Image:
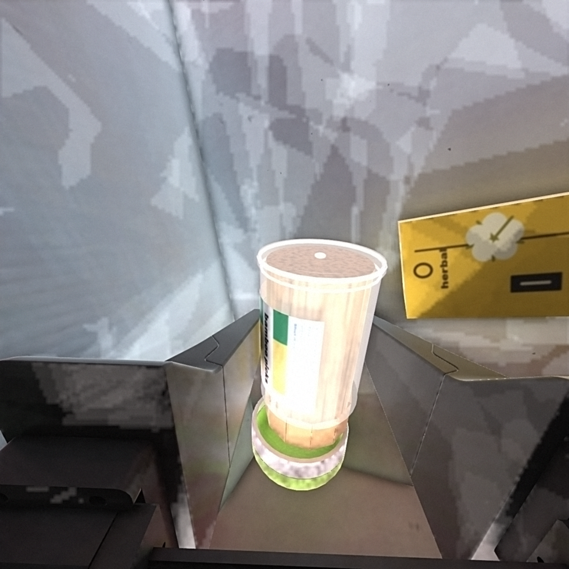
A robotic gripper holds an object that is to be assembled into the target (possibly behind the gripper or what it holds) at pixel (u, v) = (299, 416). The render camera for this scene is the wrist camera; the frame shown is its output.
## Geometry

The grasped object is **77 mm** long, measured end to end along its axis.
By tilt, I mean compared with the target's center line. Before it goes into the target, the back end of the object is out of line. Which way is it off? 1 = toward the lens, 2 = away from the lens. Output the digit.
1

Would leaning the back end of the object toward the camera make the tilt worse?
Yes

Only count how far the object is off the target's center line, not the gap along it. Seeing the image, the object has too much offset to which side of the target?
The right

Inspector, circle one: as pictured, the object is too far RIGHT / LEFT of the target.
Right

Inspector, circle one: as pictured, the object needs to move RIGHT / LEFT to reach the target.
Left

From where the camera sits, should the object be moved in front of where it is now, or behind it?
in front

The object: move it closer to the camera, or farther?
Closer

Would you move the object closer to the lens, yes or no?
Yes
